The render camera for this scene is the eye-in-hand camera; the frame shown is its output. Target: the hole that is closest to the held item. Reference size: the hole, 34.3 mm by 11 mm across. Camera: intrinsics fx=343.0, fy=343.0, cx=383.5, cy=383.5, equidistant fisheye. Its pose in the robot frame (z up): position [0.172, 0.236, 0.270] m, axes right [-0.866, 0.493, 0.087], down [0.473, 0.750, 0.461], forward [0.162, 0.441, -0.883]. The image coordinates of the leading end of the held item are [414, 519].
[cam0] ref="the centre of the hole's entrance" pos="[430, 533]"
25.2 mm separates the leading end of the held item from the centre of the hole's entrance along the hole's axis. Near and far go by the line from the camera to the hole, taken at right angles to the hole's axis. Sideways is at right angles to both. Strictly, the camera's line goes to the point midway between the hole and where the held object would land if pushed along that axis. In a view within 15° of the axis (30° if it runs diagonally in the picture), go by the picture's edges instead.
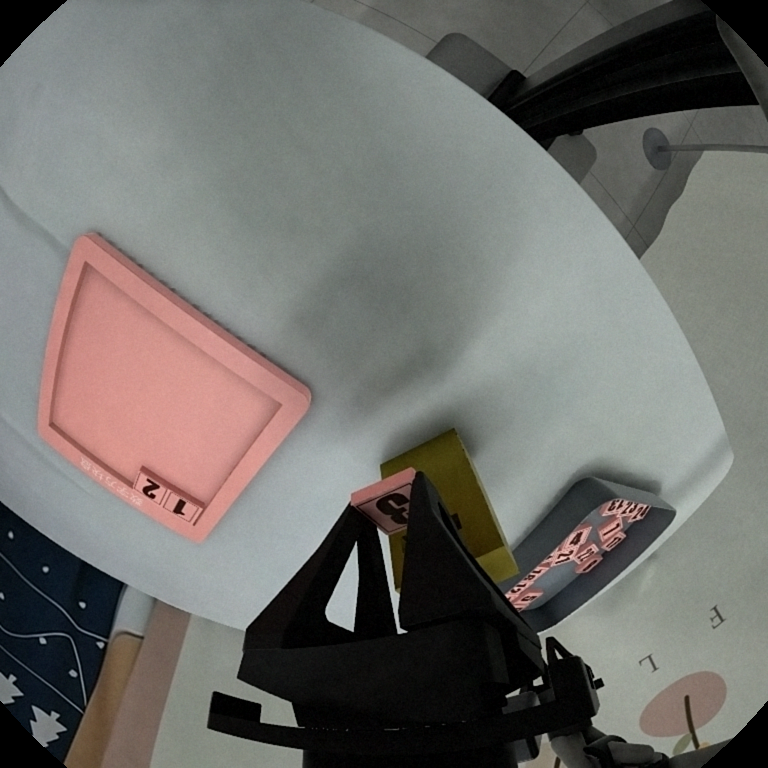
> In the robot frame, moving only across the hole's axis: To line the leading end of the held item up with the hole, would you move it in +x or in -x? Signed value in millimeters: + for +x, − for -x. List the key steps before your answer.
Move right ≈ 1.2 mm, along [-0.93, 0.00, -0.37]
Move away from the camera ≈ 7.9 mm, along [0.37, 0.00, -0.93]
x: 1.2 × -0.93 + 7.9 × 0.37 = 1.8 mm
Answer: +1.8

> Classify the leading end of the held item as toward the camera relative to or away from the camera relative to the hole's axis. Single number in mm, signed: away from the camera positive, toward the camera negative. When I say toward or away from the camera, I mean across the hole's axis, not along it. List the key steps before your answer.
Leading end at [414, 519], hole at [430, 533]
Gap along the axis ≈ 25.2 mm
Pushed straight in, it lands at [436, 543]
Its miss has a component of 11.7 px toward the camera
Scale that way ≈ 1.47 px/mm
Offset = 11.7 / 1.47 = 8.0 mm
Answer: -8.0

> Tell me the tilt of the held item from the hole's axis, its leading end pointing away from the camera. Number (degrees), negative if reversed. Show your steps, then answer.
If it were straight, the held item would be seen about 43° from end-on
It's seen about 40° from end-on
Its tail end leans 43 - 40 = 3° toward the camera, so its leading end points away from the camera
Answer: +3

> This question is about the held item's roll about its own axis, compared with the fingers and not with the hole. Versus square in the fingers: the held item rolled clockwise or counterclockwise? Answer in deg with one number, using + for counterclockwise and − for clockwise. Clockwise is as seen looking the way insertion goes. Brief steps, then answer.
Across its leading end, its midline runs from [386, 530] to [443, 507]
Square in the fingers, that would run from [386, 529] to [443, 507]
So it's rolled about 1° counterclockwise
Answer: +1

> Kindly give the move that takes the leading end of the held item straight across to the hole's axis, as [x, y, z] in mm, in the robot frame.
[1.8, 0.0, -7.8]

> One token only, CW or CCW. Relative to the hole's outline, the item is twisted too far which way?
CW

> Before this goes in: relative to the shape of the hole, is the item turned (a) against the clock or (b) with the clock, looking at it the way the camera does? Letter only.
b

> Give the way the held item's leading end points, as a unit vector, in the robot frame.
[-0.04, 1.00, -0.07]

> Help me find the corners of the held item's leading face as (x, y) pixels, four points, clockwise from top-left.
[386, 524], [442, 501], [445, 513], [387, 536]

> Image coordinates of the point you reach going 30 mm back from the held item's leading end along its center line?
[380, 486]

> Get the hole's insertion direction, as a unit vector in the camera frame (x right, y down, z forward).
[0.49, 0.75, 0.44]

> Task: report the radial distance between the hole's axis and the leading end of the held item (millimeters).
8.0 mm
